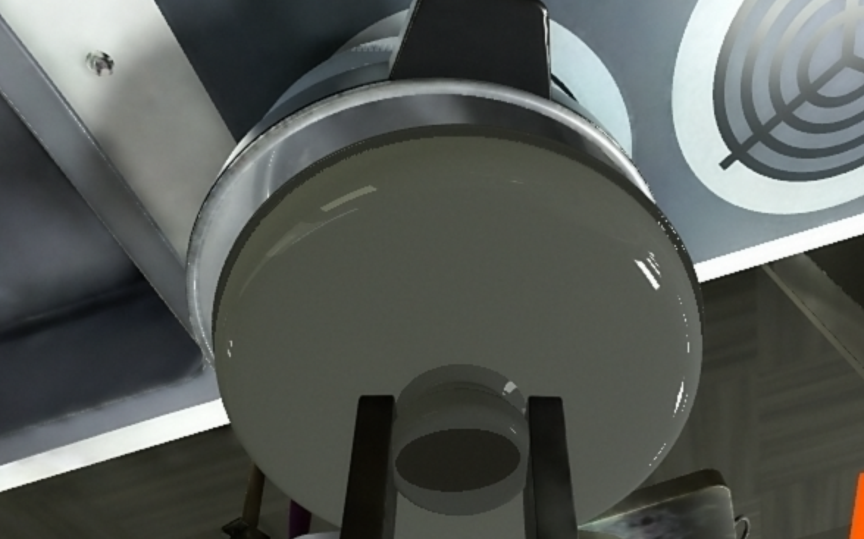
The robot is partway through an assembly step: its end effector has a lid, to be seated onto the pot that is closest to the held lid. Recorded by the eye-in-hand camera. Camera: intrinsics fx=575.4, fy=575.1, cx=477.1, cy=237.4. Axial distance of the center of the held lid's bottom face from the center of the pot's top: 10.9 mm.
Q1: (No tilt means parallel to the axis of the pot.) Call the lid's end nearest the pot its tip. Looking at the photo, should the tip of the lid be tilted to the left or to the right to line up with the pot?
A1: To the left.
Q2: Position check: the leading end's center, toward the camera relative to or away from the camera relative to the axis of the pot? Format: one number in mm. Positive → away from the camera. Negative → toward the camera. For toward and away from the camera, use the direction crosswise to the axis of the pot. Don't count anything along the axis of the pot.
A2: 5.7
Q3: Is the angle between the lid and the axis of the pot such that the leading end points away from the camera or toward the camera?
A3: away
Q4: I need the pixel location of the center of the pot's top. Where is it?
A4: (438, 314)
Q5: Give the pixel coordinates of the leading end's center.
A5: (461, 357)
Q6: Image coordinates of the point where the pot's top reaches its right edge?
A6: (667, 286)
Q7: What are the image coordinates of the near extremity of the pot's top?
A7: (409, 81)
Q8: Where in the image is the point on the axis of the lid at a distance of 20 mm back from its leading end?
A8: (460, 413)
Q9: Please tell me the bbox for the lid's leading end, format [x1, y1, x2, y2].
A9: [216, 122, 700, 521]
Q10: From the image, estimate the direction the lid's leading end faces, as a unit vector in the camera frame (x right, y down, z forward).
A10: [-0.02, -0.44, 0.90]
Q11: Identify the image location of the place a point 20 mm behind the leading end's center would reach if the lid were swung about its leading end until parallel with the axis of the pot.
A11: (469, 420)
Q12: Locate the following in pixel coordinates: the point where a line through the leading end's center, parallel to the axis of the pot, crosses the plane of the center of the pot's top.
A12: (457, 328)
